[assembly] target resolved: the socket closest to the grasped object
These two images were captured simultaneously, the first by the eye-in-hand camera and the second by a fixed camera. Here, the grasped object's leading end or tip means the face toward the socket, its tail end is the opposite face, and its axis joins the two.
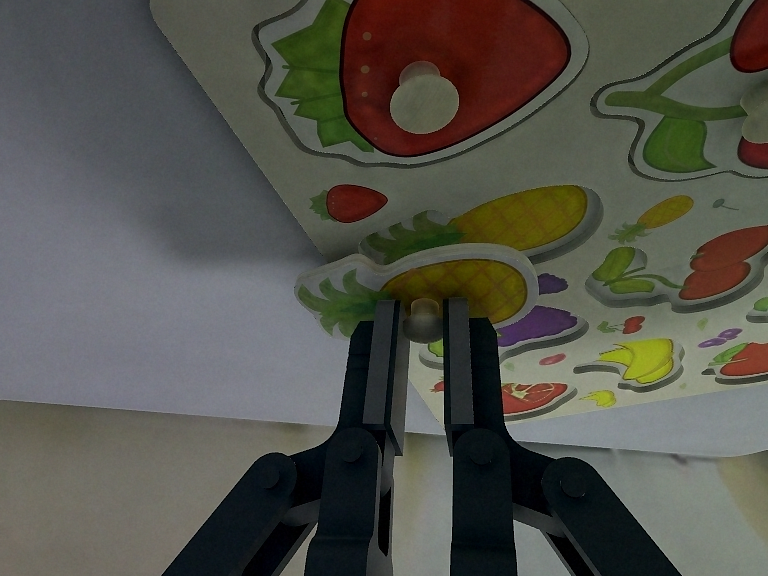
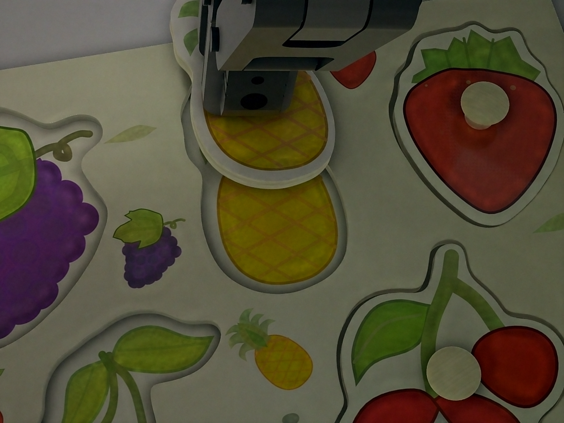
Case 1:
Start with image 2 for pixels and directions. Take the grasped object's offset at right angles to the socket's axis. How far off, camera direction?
20.4 mm too far from the camera.

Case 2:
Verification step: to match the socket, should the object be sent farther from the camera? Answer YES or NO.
NO

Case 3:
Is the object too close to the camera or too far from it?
Too far

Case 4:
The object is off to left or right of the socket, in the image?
Left

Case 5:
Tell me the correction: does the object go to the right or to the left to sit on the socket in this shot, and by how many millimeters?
To the right, 3.0 millimeters

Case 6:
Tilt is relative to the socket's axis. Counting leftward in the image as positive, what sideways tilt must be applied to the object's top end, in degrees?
7°

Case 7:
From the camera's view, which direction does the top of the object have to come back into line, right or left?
Left

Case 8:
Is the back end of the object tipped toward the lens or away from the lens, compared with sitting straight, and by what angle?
Away from the lens, 8°

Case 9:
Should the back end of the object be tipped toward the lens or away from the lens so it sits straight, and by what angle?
Toward the lens, 8°

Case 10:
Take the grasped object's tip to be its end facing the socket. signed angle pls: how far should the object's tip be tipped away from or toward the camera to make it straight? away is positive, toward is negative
+8°
